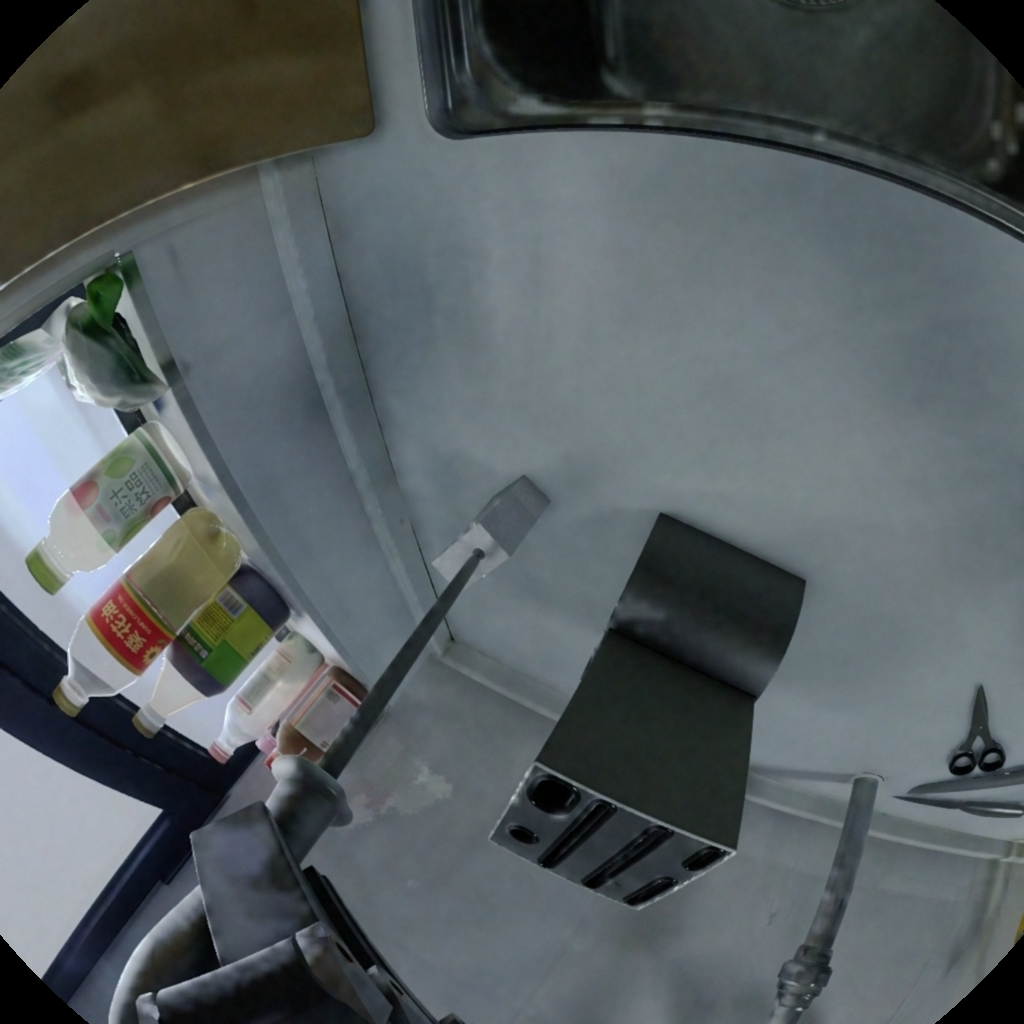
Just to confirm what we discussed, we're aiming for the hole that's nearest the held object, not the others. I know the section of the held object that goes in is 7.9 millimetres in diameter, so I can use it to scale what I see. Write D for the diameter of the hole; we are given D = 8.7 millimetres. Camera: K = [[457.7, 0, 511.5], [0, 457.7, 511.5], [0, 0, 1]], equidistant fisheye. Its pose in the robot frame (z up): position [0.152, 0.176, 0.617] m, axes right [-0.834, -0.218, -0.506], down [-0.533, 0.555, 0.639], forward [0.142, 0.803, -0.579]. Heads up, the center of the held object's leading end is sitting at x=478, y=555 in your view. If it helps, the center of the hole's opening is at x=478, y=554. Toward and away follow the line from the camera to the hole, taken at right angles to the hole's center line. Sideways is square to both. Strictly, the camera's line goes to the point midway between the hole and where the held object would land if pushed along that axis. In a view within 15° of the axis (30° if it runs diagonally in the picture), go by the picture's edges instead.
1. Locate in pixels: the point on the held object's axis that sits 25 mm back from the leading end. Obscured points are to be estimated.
x=465, y=572
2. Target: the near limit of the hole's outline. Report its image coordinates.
x=482, y=549
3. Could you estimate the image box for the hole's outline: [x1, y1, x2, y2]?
[472, 548, 485, 560]
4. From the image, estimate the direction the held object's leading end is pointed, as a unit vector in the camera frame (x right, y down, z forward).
[0.21, -0.32, 0.92]
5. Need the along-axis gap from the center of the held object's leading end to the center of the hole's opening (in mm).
1.4
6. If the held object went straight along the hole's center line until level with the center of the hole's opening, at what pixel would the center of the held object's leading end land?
x=478, y=554
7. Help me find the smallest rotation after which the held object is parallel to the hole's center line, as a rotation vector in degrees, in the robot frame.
[-8, 4, 1]
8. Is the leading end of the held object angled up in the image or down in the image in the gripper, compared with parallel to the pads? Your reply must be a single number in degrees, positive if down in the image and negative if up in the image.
1
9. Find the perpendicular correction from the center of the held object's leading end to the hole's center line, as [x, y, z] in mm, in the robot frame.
[0.1, 0.1, 0.1]
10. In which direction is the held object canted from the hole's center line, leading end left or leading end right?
left
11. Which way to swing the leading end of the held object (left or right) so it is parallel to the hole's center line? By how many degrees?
3° right
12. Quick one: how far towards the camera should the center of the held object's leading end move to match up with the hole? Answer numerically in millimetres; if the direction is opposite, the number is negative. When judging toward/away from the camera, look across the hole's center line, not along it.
-0.2
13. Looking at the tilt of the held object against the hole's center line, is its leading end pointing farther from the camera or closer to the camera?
farther
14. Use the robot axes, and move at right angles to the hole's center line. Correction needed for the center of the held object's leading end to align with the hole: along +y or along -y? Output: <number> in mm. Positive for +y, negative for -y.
0.1
